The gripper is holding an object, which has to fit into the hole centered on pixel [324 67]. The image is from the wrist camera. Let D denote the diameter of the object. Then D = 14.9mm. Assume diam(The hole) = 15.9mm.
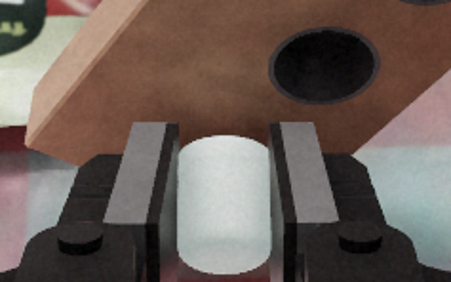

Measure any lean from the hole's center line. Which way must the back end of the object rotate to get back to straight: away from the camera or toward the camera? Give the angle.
Toward the camera, 10°
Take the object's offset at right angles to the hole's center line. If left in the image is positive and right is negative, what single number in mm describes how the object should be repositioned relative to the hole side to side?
-16 mm
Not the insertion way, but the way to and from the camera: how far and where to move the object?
6 mm closer to the camera
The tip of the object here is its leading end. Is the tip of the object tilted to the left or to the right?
The tip is tilted to the right.
